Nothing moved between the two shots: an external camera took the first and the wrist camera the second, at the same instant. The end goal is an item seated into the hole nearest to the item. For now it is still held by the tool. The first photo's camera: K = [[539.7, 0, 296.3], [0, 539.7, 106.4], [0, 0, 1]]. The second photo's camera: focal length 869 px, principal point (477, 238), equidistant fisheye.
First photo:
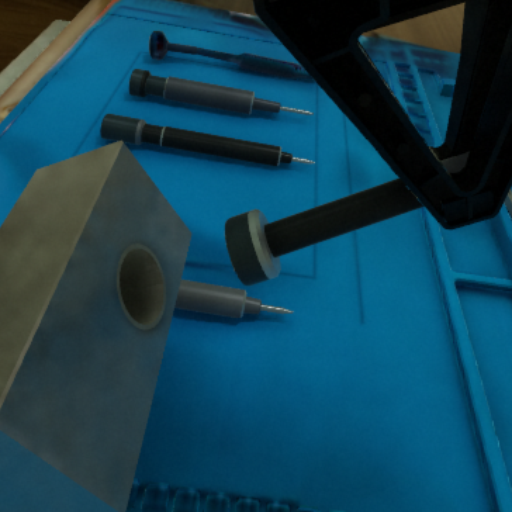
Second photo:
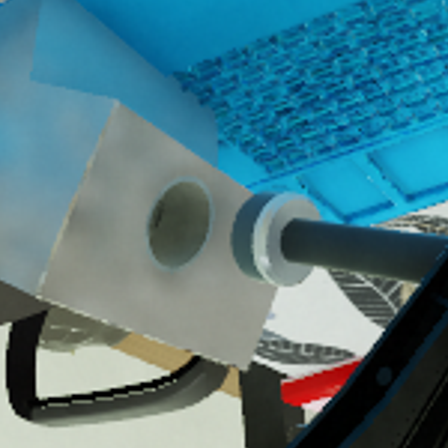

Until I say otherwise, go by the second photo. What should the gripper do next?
Tilt the item's tail end 6° toward the bottom of the picture and 9° further from the camera, pivoting on its leading end. Move the item 2.8 mm toward the bottom of the picture and 4.1 mm further from the camera. Then guide it straight in.
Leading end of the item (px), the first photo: (235, 252)
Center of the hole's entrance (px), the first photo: (142, 285)
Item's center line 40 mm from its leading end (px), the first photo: (389, 199)
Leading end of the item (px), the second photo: (261, 235)
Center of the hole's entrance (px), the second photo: (180, 224)
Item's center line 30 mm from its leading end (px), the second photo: (387, 253)
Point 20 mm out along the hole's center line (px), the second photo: (252, 248)
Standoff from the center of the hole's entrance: 24.2 mm
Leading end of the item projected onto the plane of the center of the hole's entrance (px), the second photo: (171, 207)
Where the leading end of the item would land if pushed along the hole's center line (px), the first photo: (151, 276)
